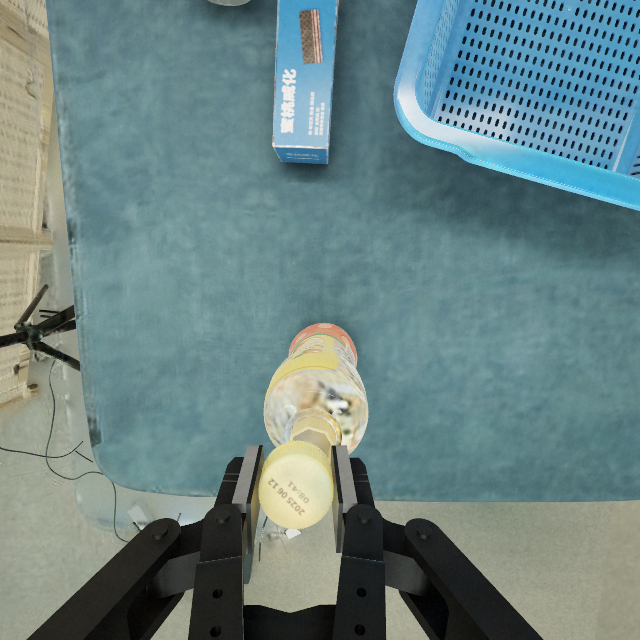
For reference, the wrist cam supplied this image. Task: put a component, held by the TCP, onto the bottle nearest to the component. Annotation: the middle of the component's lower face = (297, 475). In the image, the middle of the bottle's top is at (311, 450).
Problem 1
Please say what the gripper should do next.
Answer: Swing the component's tail end 3° to the left and 9° further from the camera, pivoting on its leading end. Move the component 4.6 mm to the right and 1.9 mm further from the camera. Then slide it straight on.

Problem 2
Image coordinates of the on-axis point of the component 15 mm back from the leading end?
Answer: (296, 491)

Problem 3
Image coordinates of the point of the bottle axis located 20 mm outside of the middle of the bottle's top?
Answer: (308, 471)

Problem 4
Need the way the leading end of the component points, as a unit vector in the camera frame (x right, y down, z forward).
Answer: [-0.03, -0.01, 1.00]

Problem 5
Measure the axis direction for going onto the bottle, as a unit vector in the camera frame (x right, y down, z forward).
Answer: [0.04, -0.15, 0.99]

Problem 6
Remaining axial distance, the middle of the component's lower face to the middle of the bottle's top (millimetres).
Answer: 28.0 mm

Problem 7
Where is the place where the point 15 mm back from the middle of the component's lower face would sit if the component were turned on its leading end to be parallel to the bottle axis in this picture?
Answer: (293, 496)

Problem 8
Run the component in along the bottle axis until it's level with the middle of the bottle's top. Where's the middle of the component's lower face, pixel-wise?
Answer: (302, 445)

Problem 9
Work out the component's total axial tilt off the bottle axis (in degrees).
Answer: 9°

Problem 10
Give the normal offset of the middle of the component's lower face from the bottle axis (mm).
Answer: 5.0 mm
